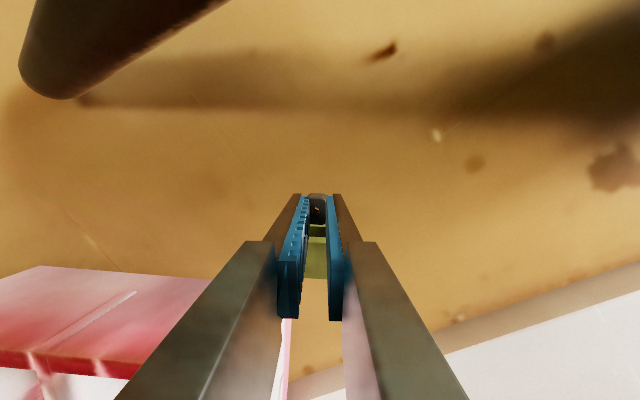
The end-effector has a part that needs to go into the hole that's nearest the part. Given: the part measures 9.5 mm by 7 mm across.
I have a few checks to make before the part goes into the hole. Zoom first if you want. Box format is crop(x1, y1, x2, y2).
crop(260, 170, 360, 270)
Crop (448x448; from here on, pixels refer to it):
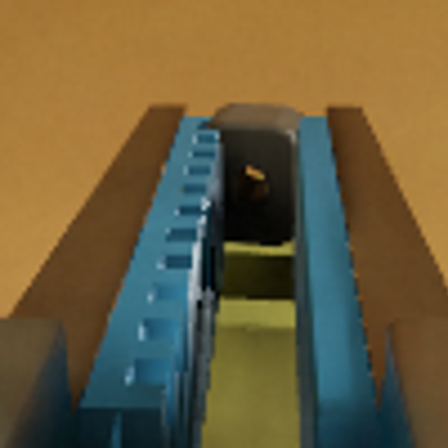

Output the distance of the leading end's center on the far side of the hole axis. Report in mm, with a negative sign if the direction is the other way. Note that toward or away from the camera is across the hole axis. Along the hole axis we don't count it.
-6.6

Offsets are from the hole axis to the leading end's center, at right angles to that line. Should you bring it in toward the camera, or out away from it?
Out away from it

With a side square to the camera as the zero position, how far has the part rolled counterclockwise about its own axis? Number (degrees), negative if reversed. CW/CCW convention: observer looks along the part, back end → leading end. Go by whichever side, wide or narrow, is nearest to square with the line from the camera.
-10

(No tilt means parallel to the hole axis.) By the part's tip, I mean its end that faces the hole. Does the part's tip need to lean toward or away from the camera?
It needs to lean away from the camera.

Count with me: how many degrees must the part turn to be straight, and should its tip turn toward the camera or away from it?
13 degrees, away from the camera.

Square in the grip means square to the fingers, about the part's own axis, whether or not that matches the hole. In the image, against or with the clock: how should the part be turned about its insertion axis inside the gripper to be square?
against the clock

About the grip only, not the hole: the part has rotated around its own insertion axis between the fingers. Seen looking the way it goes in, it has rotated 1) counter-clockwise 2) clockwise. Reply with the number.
2

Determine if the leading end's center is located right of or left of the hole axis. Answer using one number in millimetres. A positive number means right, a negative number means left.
0.2

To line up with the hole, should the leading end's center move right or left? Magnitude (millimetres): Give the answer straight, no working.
0.2 mm left

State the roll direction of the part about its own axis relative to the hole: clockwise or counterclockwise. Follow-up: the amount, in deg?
6° clockwise
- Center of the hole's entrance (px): [251, 275]
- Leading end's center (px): [255, 231]
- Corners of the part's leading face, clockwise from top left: [218, 213], [304, 219], [295, 250], [203, 243]
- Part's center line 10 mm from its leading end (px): [254, 137]
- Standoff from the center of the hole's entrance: 11.8 mm
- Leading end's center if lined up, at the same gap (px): [253, 192]
